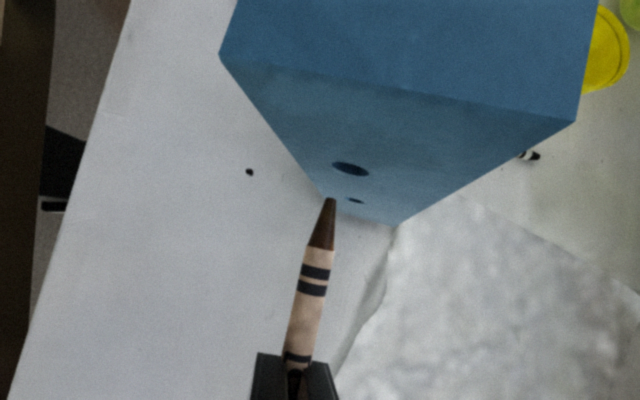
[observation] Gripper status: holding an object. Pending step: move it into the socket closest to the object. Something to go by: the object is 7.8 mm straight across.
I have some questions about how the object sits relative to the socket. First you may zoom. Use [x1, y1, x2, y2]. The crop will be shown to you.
[230, 120, 430, 320]
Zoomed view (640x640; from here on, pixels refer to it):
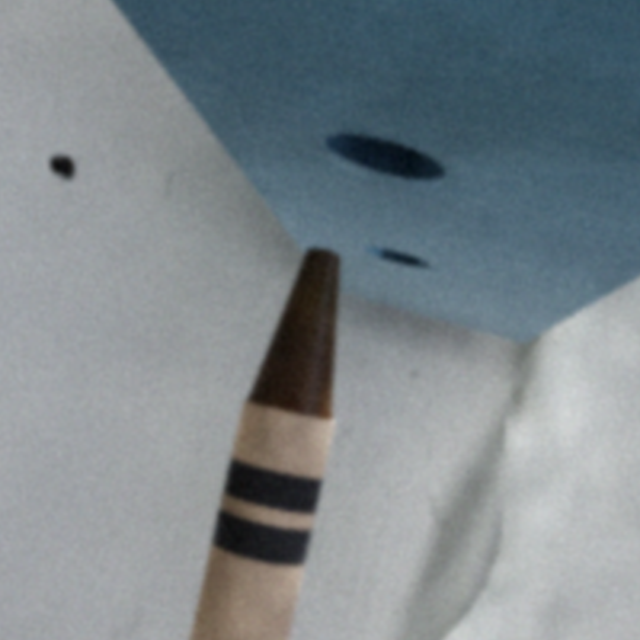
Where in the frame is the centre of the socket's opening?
[384, 157]
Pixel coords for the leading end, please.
[324, 250]
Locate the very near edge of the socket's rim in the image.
[390, 141]
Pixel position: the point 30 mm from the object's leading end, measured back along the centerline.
[245, 610]
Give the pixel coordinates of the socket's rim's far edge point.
[379, 171]
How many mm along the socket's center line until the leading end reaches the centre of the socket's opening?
7.1 mm
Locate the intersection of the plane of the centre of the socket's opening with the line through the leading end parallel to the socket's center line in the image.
[347, 172]
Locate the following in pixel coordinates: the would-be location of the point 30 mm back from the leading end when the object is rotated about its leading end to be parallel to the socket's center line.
[220, 602]
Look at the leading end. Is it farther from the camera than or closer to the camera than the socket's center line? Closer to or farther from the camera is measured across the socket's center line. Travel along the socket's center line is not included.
Farther
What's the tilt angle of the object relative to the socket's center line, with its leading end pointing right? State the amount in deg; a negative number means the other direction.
-4
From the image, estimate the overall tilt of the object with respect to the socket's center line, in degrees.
4°
